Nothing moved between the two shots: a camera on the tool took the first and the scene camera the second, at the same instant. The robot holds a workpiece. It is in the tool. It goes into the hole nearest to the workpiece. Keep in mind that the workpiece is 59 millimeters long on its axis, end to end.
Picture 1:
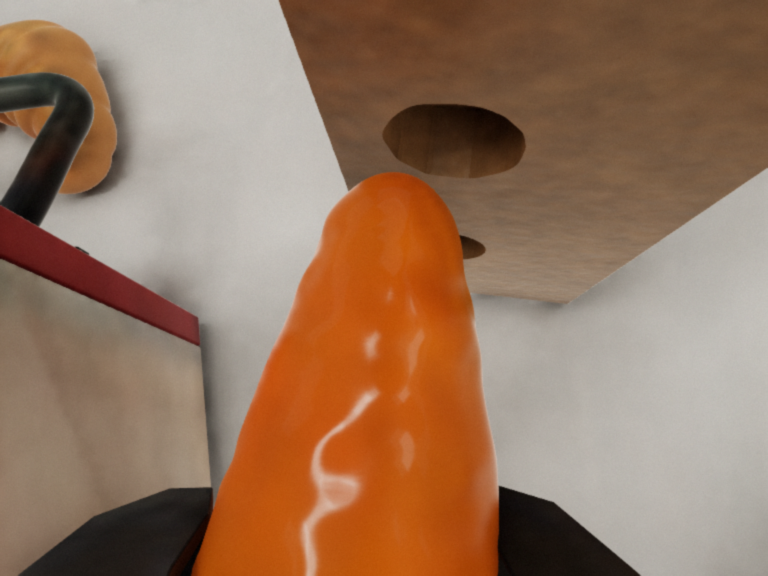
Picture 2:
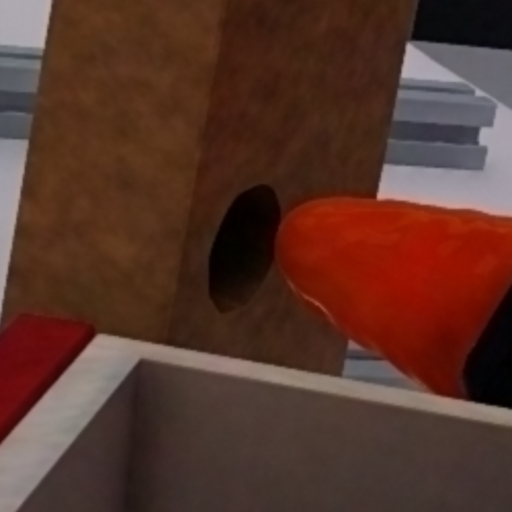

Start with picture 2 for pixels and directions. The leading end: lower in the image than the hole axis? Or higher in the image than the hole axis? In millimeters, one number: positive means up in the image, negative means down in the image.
+4
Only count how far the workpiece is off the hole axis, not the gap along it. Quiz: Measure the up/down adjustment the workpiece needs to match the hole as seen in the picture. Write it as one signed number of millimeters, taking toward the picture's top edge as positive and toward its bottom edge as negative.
-4 mm
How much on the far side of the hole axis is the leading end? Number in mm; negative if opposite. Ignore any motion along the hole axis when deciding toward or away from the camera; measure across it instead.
-8
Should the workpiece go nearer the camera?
No
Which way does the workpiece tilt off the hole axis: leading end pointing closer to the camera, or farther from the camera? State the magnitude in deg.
1° closer
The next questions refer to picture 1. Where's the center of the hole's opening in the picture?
(454, 145)
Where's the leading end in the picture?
(400, 177)
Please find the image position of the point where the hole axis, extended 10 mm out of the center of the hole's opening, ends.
(445, 215)
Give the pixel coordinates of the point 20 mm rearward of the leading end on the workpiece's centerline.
(379, 345)
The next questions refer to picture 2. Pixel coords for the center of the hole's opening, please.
(245, 247)
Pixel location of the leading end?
(281, 232)
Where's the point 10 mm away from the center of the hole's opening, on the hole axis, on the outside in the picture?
(307, 269)
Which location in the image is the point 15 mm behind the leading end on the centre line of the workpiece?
(378, 268)
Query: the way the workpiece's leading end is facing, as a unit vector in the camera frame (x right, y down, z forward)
[-0.84, -0.29, 0.46]
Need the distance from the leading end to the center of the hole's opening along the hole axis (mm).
8
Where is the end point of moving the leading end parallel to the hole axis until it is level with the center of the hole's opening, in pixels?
(230, 214)
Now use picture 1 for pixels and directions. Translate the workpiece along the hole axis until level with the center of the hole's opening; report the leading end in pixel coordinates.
(408, 116)
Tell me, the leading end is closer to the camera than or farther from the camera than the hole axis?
Closer
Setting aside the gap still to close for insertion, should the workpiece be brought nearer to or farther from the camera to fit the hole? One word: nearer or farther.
farther
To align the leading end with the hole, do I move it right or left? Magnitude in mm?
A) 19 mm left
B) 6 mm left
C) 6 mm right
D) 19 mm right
C
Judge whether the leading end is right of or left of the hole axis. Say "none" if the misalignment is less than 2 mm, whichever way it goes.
Left
